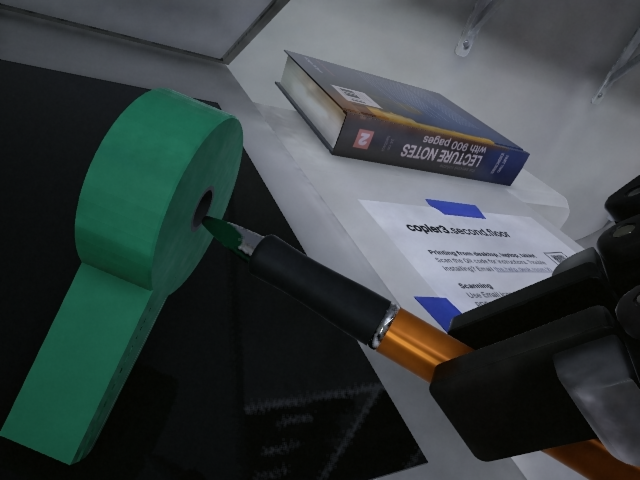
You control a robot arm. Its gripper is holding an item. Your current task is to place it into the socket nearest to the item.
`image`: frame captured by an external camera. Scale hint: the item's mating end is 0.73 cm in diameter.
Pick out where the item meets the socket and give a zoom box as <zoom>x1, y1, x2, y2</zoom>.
<zoom>140, 180, 300, 340</zoom>
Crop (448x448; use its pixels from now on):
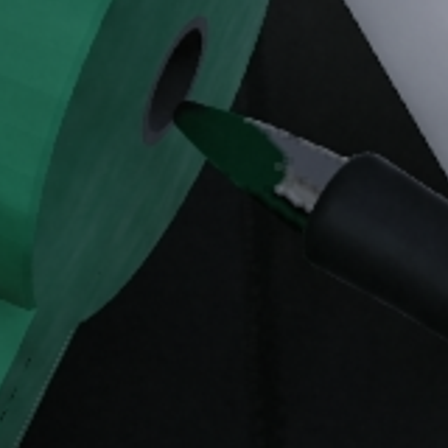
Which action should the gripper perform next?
Swing the item's back end 7° toward the top of the picture and 11° further from the camera, pivoting on its leading end. Move the item 2.6 mm toward the top of the picture and 3.2 mm further from the camera. Then guide it straight in.
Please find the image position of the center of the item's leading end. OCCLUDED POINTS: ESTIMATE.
(179, 111)
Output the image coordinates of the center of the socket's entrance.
(176, 81)
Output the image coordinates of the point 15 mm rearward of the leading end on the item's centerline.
(309, 188)
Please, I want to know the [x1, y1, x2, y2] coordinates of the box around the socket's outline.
[148, 28, 202, 133]
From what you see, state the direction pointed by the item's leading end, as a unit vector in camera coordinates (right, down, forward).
[-0.85, -0.48, 0.21]
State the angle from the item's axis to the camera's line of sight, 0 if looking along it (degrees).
64
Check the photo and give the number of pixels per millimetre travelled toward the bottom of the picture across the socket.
10.2
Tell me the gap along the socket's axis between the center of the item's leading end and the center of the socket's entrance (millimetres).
2.4
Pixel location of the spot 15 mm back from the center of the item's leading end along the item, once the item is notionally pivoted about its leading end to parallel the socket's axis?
(324, 172)
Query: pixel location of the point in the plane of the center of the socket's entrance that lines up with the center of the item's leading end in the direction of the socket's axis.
(156, 101)
